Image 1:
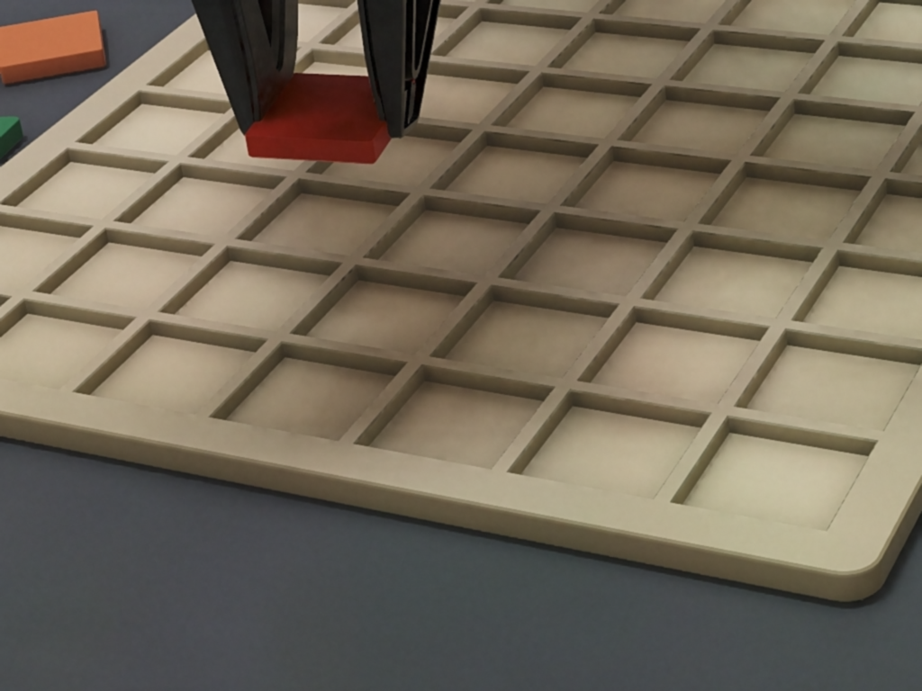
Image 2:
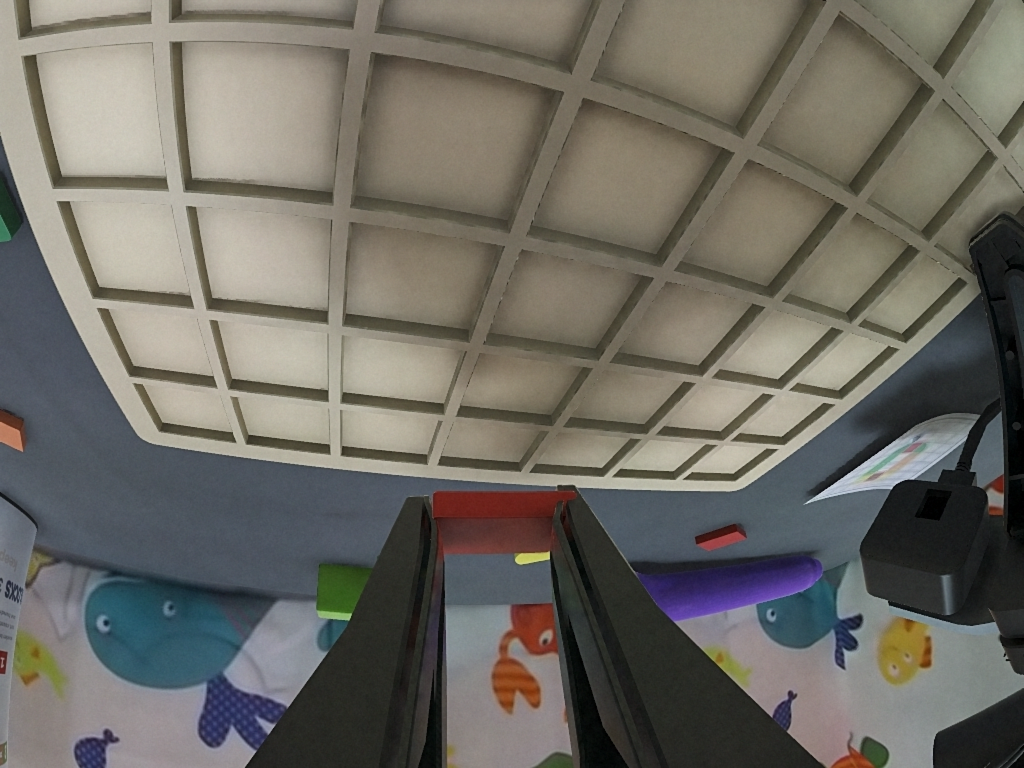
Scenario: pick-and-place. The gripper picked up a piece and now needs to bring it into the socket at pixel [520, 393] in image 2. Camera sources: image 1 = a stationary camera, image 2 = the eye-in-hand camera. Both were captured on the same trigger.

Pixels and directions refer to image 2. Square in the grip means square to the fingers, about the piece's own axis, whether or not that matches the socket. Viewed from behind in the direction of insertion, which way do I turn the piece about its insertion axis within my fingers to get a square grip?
Anticlockwise
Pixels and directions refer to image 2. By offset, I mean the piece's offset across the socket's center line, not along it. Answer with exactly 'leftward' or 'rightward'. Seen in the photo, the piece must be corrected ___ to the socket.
rightward
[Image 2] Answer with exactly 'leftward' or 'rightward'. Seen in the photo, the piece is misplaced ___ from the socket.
leftward
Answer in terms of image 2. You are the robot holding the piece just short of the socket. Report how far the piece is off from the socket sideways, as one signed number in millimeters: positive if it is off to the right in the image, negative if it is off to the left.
-6.7 mm
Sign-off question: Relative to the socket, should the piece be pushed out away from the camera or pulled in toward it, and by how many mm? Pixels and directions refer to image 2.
Out away from the camera, 9.3 mm
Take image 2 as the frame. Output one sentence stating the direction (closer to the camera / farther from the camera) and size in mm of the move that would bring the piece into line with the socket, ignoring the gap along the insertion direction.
Move it 9.3 mm farther from the camera.
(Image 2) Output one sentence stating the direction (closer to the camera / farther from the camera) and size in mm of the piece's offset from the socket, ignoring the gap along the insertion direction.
The piece is 9.3 mm closer to the camera.
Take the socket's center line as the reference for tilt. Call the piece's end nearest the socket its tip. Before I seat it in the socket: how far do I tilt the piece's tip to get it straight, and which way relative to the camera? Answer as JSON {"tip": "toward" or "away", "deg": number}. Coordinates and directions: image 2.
{"tip": "away", "deg": 2}
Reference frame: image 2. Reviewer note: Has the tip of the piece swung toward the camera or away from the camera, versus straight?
The tip has swung 2° toward the camera.
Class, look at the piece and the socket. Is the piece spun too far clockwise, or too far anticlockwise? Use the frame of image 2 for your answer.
anticlockwise
